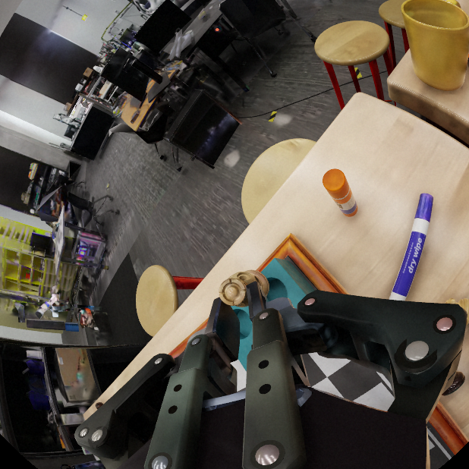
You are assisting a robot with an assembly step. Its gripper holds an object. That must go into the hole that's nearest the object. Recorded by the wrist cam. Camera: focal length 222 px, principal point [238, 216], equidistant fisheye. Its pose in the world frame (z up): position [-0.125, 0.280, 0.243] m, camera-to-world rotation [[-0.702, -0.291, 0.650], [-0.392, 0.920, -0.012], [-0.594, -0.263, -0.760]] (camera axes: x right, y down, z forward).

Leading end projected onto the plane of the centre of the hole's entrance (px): [264, 287]
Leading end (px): [252, 287]
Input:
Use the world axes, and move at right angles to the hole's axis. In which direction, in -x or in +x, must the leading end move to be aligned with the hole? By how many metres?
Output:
0.010 m -x
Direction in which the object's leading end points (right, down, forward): [0.21, 0.28, 0.94]
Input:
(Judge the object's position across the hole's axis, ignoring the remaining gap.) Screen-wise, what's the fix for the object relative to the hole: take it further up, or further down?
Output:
Take it further down on the screen.
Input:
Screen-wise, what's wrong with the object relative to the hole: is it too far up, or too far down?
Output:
It's too far up on the screen.
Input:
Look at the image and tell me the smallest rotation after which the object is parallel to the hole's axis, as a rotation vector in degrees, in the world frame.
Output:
[-10, 22, 0]
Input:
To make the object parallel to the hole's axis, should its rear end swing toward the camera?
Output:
No
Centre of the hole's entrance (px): [271, 294]
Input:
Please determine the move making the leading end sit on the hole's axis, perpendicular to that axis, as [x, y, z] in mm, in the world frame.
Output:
[-10.0, 2.8, 0.0]
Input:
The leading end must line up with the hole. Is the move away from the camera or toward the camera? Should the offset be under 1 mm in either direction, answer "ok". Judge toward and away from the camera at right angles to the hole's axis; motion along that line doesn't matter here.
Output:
Toward
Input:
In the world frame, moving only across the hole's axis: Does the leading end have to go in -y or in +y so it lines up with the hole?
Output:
+y
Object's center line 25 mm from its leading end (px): [247, 287]
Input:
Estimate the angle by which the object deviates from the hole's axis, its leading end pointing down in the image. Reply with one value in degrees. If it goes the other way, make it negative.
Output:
-2
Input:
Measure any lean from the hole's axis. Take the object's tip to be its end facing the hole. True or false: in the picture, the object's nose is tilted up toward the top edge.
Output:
True
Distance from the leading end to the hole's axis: 0.010 m
